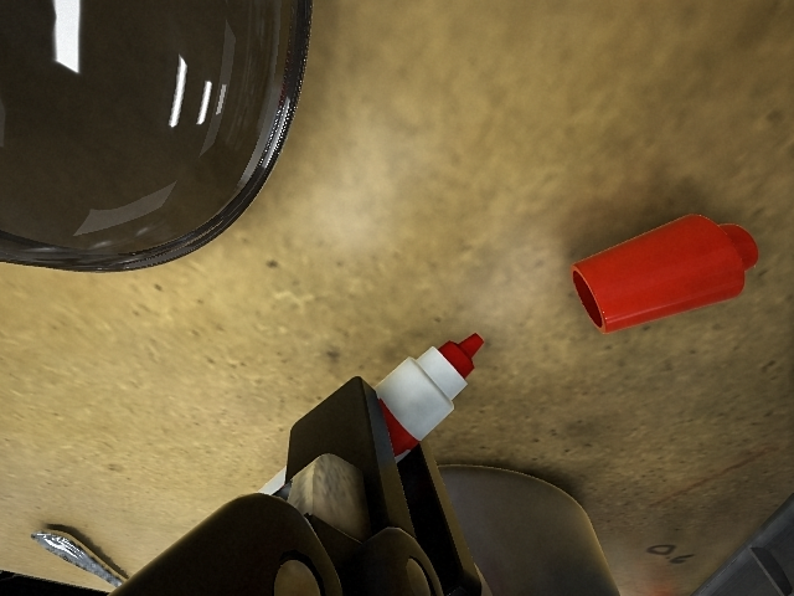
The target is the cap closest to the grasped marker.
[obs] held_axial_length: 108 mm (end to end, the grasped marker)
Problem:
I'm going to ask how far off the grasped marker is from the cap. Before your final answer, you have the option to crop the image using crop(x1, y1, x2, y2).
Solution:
crop(350, 140, 700, 490)
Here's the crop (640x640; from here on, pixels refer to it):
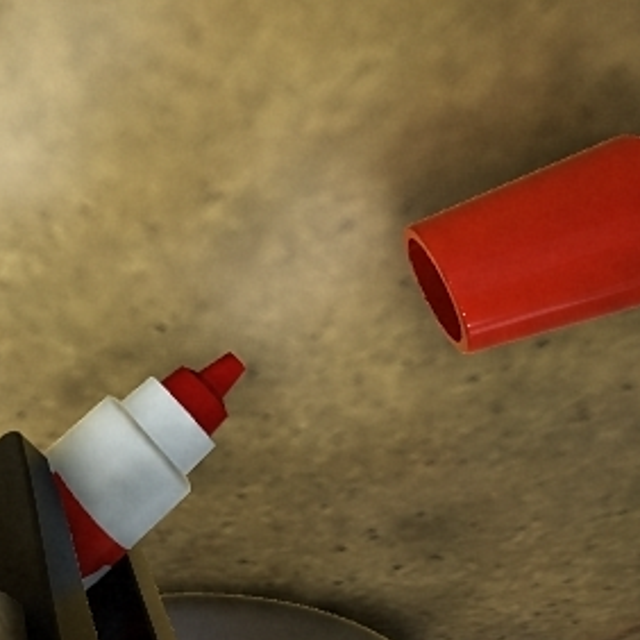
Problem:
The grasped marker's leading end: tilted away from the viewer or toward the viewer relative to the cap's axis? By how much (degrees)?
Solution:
Away, 17°
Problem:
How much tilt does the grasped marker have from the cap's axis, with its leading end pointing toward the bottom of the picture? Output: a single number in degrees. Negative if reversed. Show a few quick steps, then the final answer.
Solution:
Leading end at [237, 360]
20 mm back along its center line: [127, 460]
If it were straight, that would be at [106, 406]
The difference has a component of 56.2 px toward the bottom of the picture
At about 7.36 px/mm, that's 56.2 / 7.36 = 7.6 mm
Its back end leans asin(7.6 / 20) = 22° that way, so its leading end points toward the top of the picture
=> -22
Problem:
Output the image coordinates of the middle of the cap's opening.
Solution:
[433, 289]
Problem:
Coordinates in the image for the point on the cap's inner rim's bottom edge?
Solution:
[458, 342]
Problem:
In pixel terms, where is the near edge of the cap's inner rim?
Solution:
[445, 285]
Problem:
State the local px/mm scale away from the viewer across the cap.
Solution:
1.7
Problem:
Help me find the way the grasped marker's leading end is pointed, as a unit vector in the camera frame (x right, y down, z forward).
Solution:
[0.75, -0.66, 0.06]
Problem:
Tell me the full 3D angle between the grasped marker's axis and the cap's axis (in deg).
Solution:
28°
